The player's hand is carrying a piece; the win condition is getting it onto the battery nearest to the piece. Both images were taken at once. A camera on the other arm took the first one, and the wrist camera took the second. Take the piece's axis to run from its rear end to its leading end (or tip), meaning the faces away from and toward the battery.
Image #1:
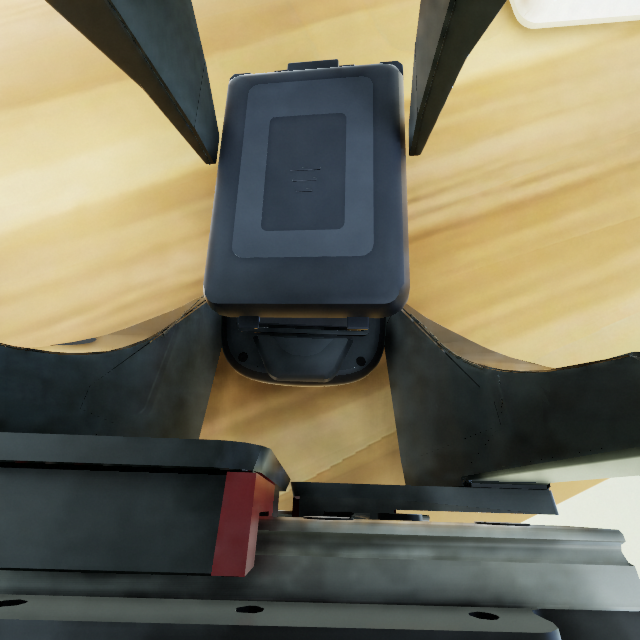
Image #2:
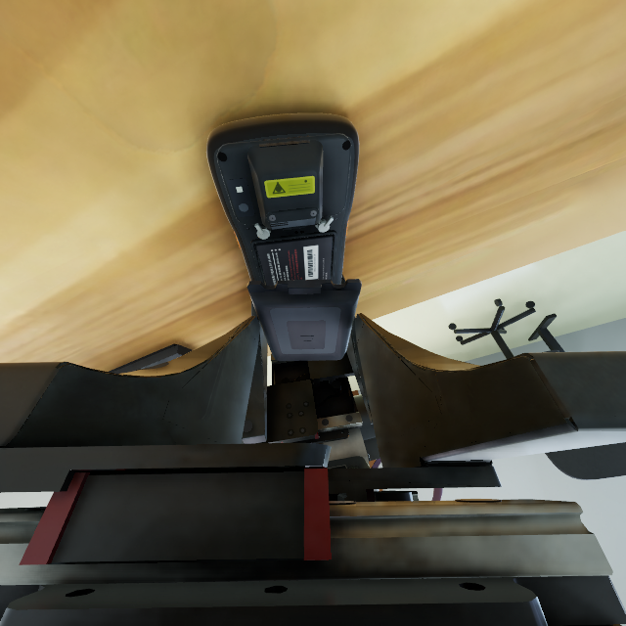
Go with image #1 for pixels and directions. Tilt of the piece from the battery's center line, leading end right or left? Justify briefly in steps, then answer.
Leading end at (309, 188)
10 mm back along its center line: (304, 166)
If it were straight, that would be at (309, 167)
The difference has a component of 5.1 px left
At about 3.51 px/mm, that's 5.1 / 3.51 = 1.5 mm
Its rear end leans asin(1.5 / 10) = 9° that way, so its leading end points right
Answer: right
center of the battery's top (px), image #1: (307, 243)
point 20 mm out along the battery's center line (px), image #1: (307, 220)
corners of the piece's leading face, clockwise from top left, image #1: (231, 81), (403, 67), (411, 330), (201, 328)
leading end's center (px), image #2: (307, 324)
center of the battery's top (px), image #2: (298, 279)
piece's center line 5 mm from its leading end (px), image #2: (307, 331)
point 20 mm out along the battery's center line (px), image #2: (302, 301)
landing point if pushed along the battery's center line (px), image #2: (299, 279)
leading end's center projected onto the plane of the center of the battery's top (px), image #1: (308, 244)
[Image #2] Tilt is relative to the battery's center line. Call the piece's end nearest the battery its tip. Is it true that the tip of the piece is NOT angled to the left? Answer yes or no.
yes
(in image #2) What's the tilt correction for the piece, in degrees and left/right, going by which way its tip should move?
8° left
